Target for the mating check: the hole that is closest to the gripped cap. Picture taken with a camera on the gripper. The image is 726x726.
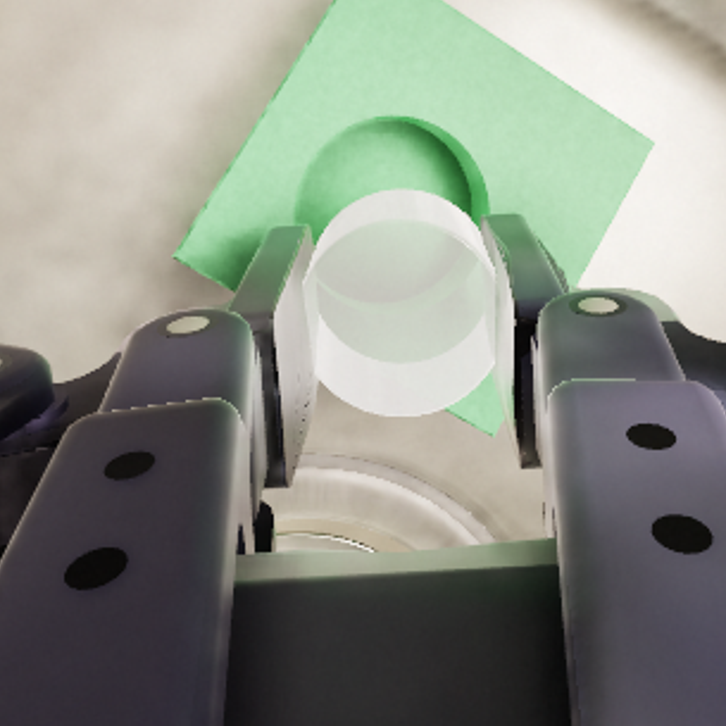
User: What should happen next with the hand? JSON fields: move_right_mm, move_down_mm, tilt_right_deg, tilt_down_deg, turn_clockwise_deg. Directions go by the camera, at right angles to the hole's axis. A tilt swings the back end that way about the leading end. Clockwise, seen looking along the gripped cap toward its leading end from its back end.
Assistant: {"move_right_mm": -0.3, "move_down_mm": -9.8, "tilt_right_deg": 11, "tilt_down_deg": -11, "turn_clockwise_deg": 0}
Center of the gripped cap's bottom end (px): [401, 278]
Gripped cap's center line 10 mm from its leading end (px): [401, 300]
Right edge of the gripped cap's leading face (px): [492, 281]
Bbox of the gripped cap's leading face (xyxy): [311, 189, 492, 363]
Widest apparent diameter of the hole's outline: 201 px
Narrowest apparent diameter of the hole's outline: 194 px
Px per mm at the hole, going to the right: 5.8
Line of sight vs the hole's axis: 12°
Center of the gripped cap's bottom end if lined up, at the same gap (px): [400, 217]
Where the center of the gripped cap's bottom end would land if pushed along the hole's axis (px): [396, 273]
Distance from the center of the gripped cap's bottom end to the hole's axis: 10 mm
